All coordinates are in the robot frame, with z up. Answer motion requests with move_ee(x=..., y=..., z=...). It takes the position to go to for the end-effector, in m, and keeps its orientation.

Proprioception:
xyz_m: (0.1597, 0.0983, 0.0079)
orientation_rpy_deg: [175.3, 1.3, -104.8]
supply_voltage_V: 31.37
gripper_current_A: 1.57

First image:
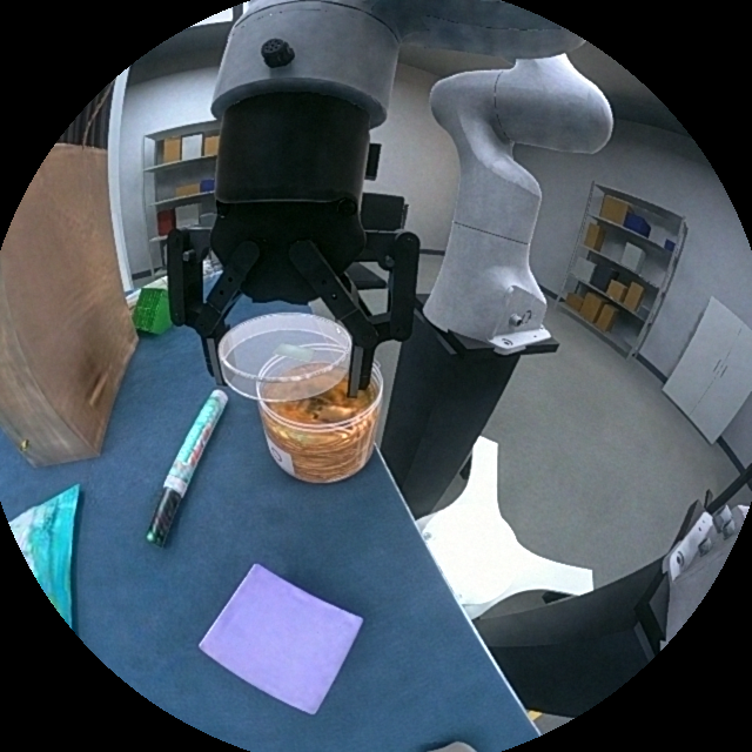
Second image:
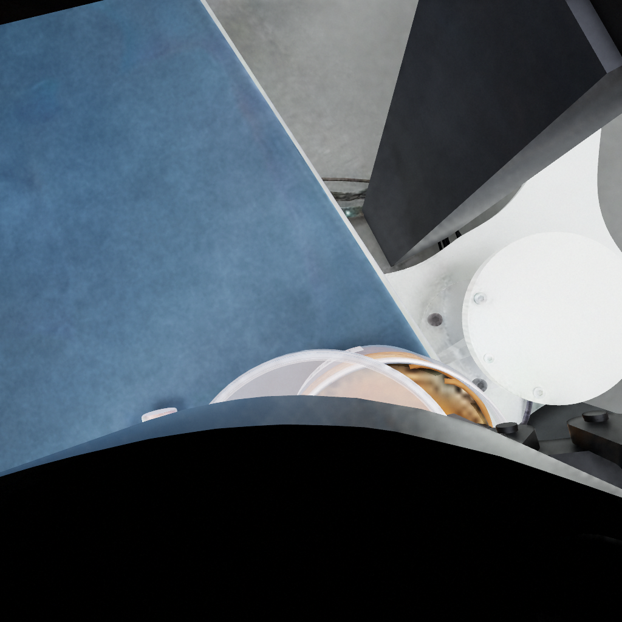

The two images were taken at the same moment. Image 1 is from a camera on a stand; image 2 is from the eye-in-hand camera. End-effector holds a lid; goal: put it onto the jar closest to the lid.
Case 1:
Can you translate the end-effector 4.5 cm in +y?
move_ee(x=0.1597, y=0.1433, z=0.0079)
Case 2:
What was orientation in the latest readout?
[175.3, 1.3, -104.8]
